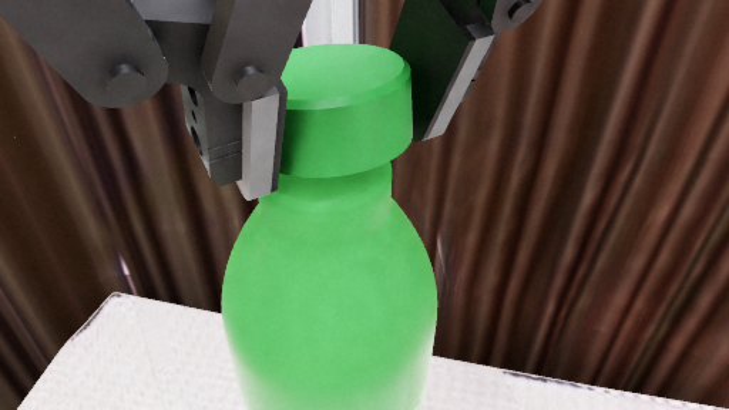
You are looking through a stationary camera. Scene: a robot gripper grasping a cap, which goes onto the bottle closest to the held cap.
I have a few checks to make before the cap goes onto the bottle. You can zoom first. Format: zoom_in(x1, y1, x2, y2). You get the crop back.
zoom_in(190, 20, 490, 320)
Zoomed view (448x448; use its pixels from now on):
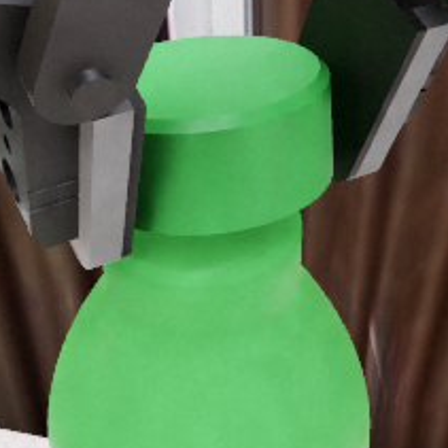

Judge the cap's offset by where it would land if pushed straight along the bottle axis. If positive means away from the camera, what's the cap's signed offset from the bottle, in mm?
+4.0 mm

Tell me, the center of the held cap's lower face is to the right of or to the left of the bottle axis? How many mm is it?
2.2 mm right

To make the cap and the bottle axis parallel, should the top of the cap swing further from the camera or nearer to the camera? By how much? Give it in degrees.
9 degrees nearer

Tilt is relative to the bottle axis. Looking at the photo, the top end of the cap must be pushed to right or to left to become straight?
right

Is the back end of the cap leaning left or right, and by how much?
Left, 4°
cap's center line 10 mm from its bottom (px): x=205, y=117
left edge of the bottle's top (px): x=98, y=214
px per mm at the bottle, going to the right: 6.1
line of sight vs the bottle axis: 53 degrees
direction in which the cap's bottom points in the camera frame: [0.07, 0.84, 0.54]
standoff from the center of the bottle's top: 4.5 mm
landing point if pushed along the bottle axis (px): x=212, y=196
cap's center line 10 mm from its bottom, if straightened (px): x=210, y=121
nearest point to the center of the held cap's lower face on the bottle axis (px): x=199, y=188
